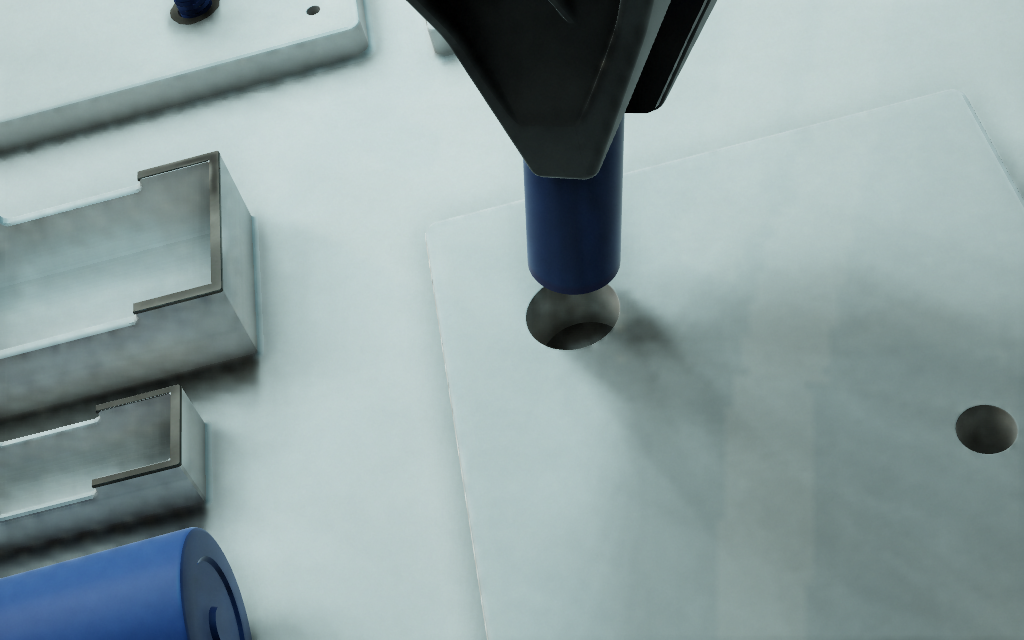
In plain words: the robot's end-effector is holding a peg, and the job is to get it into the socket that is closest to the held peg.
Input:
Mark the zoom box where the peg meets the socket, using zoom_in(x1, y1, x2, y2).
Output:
zoom_in(530, 150, 770, 390)
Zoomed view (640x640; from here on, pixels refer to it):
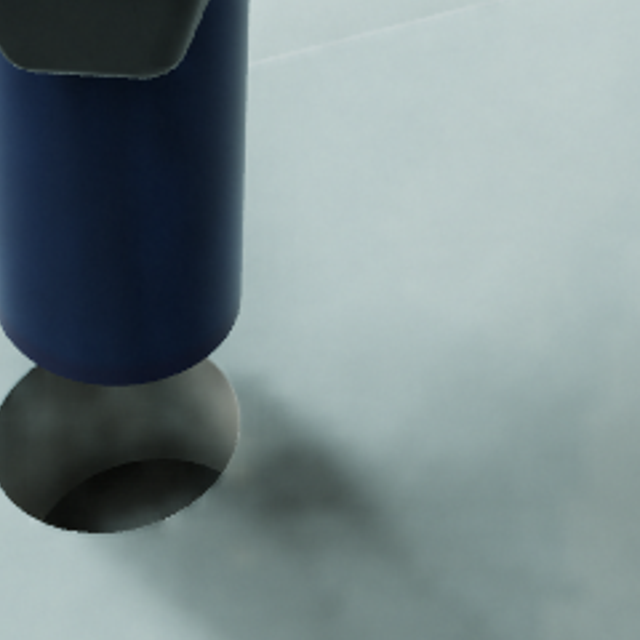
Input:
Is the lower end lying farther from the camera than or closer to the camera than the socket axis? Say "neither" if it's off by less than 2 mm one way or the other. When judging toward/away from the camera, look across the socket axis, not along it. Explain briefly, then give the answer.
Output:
Lower end at (117, 297), socket at (113, 430)
Gap along the axis ≈ 11.1 mm
Pushed straight in, it lands at (145, 405)
Its miss has a component of 16.3 px farther from the camera
Scale that way ≈ 11.39 px/mm
Offset = 16.3 / 11.39 = 1.4 mm
Answer: neither
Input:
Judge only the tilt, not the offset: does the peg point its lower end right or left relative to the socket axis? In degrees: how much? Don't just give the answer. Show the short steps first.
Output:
Lower end at (117, 297)
10 mm back along its center line: (116, 190)
If it were straight, that would be at (90, 194)
The difference has a component of 26.4 px right
At about 15.94 px/mm, that's 26.4 / 15.94 = 1.7 mm
Its tail end leans asin(1.7 / 10) = 10° that way, so its lower end points left
Answer: Left, 10°
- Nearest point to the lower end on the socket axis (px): (84, 323)
